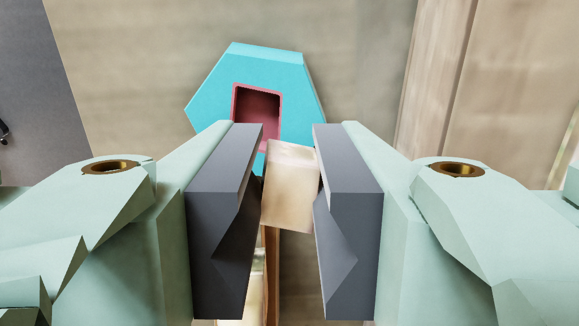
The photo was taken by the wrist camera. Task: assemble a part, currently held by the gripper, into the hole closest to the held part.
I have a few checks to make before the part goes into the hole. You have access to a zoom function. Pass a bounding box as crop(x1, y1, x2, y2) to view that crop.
crop(180, 0, 390, 210)
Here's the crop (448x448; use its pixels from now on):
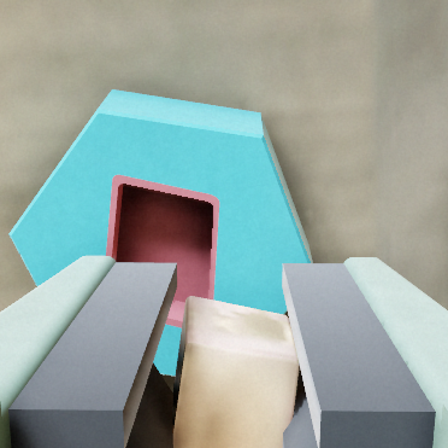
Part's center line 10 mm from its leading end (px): (232, 413)
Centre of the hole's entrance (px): (164, 258)
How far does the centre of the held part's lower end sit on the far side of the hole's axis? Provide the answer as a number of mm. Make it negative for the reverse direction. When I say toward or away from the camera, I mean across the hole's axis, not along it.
3.4
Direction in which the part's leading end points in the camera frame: [0.01, -0.45, 0.89]
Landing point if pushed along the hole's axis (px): (233, 285)
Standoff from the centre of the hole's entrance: 29.3 mm
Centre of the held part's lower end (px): (233, 373)
